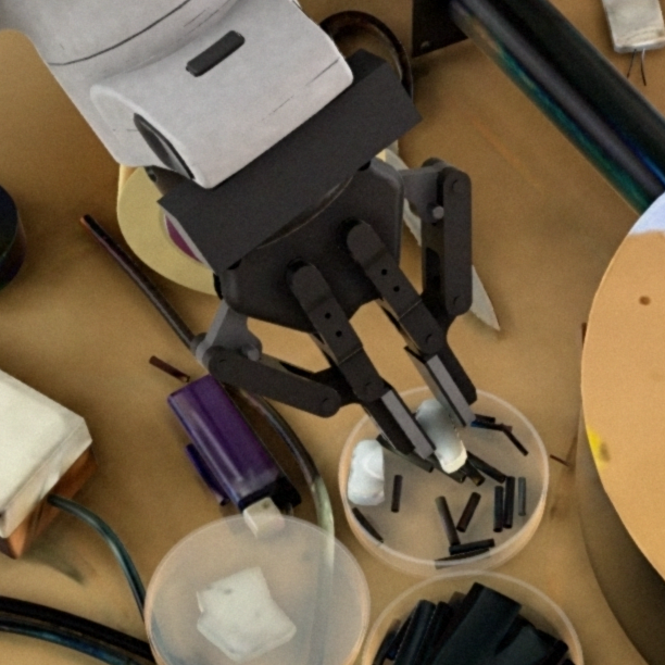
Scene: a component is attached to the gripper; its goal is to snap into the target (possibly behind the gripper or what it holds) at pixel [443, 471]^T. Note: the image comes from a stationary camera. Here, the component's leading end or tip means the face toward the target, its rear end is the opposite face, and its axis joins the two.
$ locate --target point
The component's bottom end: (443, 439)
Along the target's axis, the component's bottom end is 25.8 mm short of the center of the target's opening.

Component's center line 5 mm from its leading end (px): (440, 433)
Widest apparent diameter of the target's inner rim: 202 px
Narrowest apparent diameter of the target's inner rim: 172 px
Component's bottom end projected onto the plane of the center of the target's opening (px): (444, 470)
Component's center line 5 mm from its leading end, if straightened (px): (442, 432)
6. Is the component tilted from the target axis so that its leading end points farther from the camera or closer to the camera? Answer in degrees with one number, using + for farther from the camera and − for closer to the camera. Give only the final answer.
3
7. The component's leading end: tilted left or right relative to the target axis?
Right
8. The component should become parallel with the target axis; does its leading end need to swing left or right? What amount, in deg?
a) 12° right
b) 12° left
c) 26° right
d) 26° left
b
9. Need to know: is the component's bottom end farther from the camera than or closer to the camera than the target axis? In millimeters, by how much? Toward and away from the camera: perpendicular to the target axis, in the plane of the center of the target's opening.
Farther, 0.4 mm
